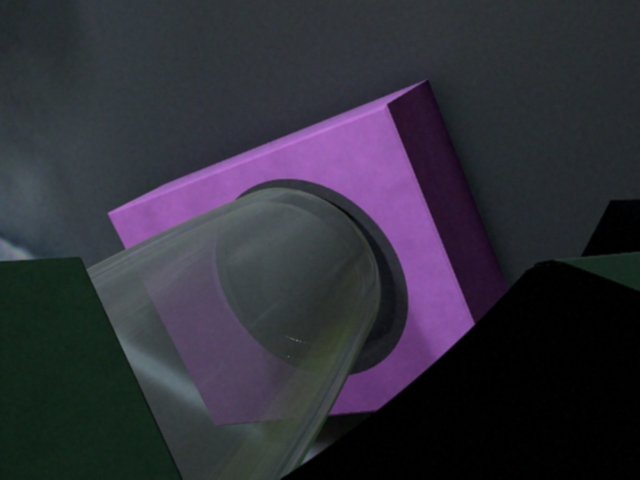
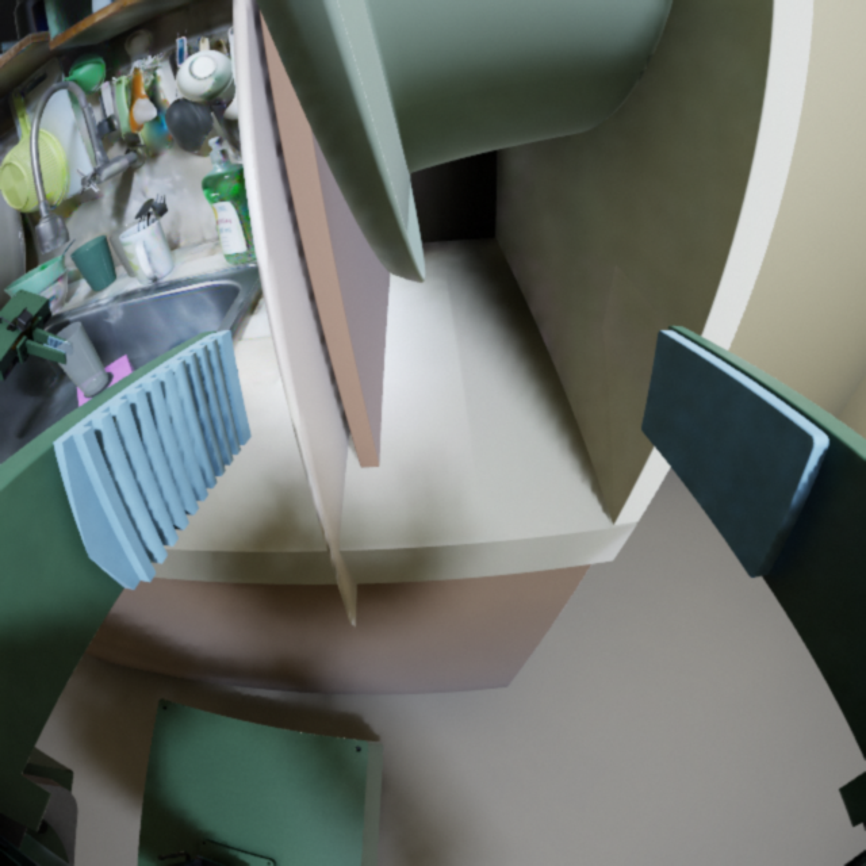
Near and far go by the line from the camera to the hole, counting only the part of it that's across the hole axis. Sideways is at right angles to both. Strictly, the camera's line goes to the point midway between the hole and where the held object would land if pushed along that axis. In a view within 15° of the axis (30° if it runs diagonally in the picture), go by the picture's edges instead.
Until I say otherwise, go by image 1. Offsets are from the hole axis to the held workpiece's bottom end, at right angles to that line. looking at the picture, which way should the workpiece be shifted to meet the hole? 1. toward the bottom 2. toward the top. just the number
1
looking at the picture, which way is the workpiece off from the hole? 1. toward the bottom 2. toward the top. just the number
2
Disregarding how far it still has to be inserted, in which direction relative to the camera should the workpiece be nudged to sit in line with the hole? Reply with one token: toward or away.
away
